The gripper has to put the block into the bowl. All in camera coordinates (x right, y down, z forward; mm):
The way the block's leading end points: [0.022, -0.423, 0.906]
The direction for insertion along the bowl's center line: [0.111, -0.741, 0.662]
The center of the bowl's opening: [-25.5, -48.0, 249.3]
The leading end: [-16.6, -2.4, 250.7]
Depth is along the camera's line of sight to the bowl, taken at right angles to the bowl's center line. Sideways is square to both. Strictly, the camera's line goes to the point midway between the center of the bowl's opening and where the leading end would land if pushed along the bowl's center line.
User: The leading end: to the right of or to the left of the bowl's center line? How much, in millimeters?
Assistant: Right, 19.6 mm
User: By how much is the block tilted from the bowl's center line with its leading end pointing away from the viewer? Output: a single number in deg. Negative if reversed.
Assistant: 24
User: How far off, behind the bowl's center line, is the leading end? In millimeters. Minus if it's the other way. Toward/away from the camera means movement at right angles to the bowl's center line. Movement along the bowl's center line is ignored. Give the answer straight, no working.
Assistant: 27.5
